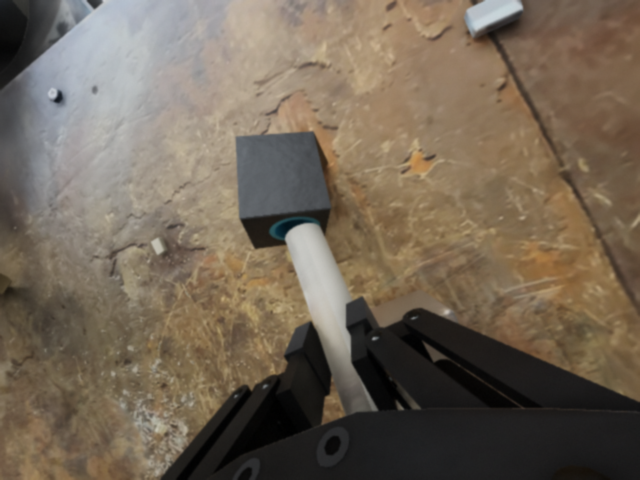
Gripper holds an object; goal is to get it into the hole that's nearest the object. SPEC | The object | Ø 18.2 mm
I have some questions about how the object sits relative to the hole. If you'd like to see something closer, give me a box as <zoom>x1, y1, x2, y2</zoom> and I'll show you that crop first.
<zoom>190, 150, 430, 390</zoom>
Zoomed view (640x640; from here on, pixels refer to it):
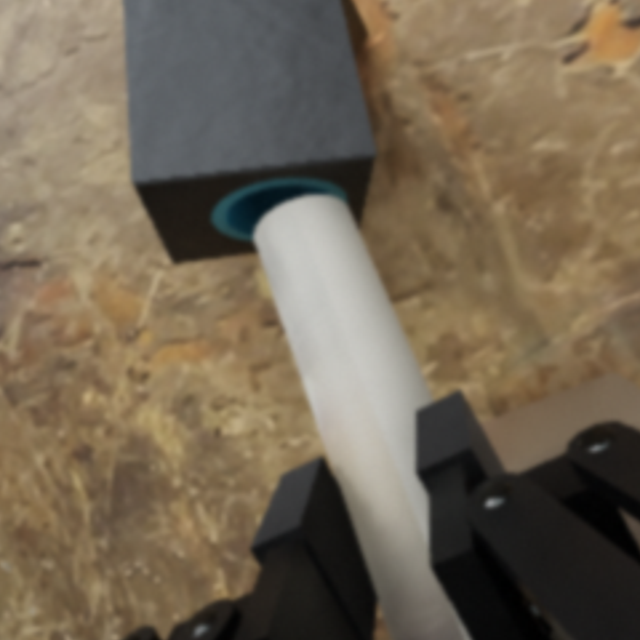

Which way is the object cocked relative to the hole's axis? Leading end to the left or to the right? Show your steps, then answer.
Leading end at (302, 225)
50 mm back along its center line: (408, 500)
If it were straight, that would be at (351, 519)
The difference has a component of 56.4 px to the right
At about 6.77 px/mm, that's 56.4 / 6.77 = 8.3 mm
Its rear end leans asin(8.3 / 50) = 10° that way, so its leading end points to the left
Final answer: left

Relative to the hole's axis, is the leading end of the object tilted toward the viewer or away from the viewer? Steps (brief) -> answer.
If it were straight, the object would be seen about 65° from end-on
It's seen about 58° from end-on
Its rear end leans 65 - 58 = 7° toward the viewer, so its leading end points away from the viewer
Final answer: away

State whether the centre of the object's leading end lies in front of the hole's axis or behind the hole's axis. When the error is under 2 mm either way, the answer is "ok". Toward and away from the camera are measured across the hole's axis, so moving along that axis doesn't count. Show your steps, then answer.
Leading end at (302, 225), hole at (280, 212)
Gap along the axis ≈ 4.9 mm
Pushed straight in, it lands at (298, 201)
Its miss has a component of 7.7 px toward the viewer
Scale that way ≈ 2.41 px/mm
Offset = 7.7 / 2.41 = 3.2 mm
Final answer: in front

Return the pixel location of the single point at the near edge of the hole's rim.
(275, 185)

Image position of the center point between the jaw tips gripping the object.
(400, 479)

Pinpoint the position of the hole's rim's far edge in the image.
(285, 234)

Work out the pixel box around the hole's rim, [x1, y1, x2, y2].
[225, 185, 334, 236]

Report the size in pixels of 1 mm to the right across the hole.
5.2

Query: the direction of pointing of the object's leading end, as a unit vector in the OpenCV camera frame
[-0.34, -0.80, 0.49]
